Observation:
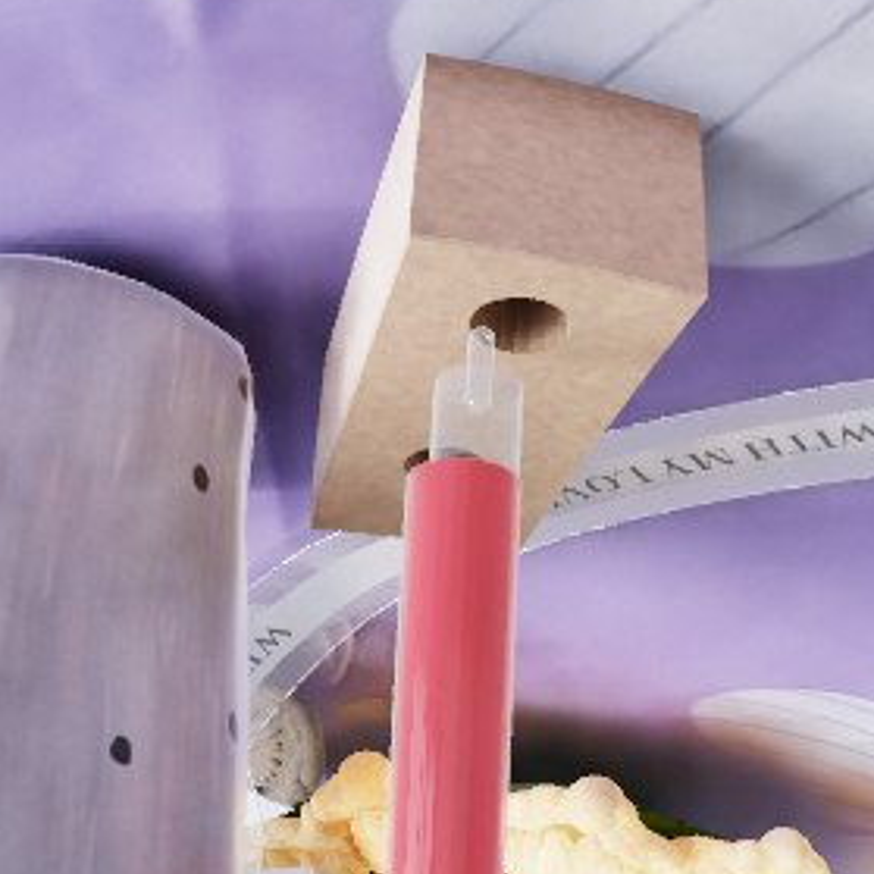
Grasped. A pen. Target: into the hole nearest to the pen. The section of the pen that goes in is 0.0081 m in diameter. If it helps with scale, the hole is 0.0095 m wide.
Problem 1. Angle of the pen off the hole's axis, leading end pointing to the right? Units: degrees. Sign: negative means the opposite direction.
0
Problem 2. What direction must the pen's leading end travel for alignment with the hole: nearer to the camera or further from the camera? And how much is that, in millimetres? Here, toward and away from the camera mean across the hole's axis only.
Nearer, 0.6 mm
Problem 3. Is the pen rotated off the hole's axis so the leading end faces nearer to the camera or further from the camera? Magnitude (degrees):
Nearer, 4°
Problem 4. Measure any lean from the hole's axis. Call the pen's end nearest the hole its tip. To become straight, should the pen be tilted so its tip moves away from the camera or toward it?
It should be tilted so its tip moves away from the camera.
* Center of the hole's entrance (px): (520, 326)
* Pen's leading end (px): (482, 328)
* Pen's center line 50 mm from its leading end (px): (460, 777)
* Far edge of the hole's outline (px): (518, 353)
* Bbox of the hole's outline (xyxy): [468, 297, 571, 353]
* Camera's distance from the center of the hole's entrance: 13.7 cm
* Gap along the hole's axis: 0.1 mm
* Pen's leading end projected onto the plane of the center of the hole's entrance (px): (482, 327)
